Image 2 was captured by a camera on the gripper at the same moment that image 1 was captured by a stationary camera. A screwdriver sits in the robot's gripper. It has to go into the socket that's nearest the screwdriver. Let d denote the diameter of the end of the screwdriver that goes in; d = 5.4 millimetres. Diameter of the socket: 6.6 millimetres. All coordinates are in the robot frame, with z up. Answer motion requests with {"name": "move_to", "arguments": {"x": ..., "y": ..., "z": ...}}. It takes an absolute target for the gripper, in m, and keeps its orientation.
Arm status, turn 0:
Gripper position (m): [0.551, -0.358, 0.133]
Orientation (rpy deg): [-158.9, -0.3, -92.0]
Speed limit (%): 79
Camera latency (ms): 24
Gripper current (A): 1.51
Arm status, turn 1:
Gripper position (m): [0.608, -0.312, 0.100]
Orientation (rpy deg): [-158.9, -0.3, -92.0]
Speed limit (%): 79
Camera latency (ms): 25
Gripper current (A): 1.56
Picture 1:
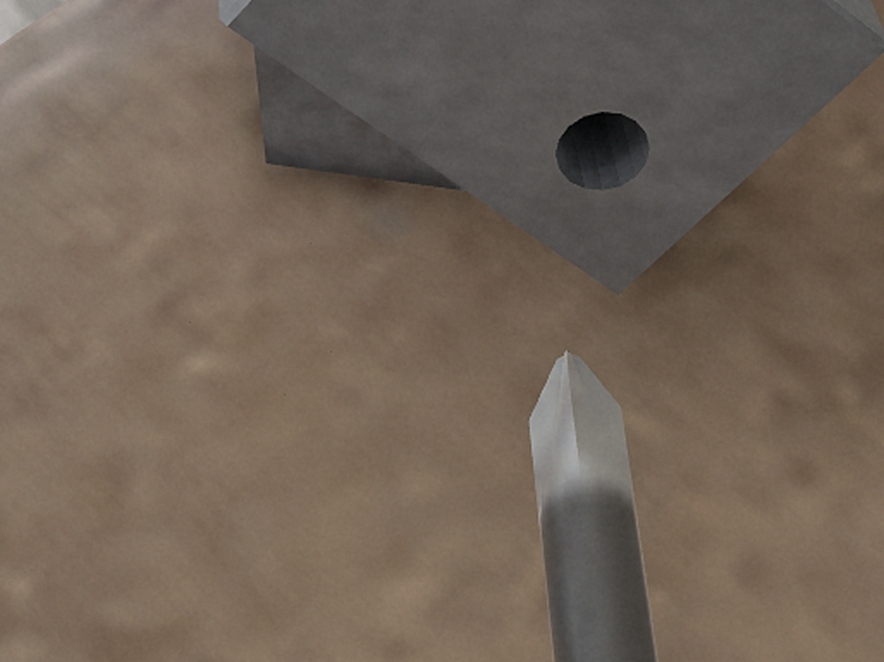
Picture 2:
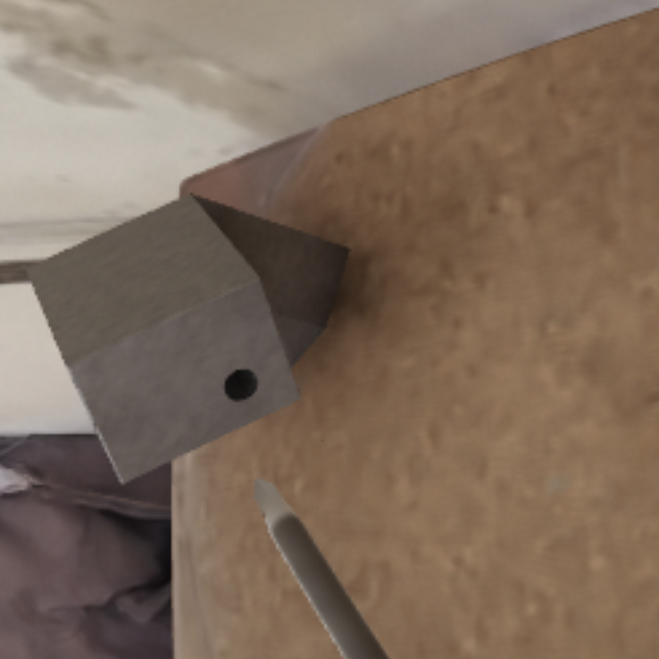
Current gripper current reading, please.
1.56 A
